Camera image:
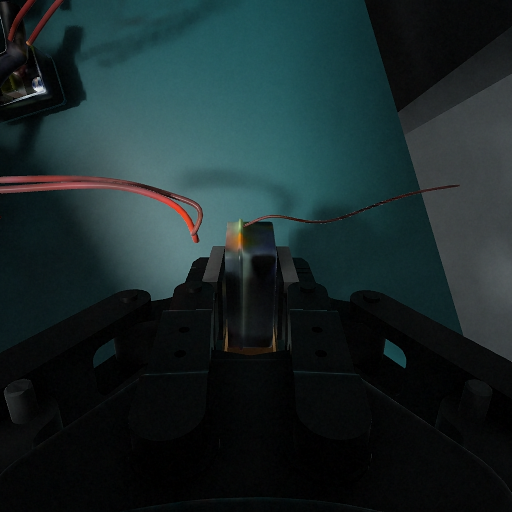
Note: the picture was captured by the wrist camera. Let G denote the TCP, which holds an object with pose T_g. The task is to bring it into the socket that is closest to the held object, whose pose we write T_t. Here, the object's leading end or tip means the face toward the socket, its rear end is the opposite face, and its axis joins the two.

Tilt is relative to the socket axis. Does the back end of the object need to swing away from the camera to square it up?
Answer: Yes

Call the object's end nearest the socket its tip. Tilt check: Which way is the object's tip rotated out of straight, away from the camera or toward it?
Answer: The tip is rotated 8° away from the camera.
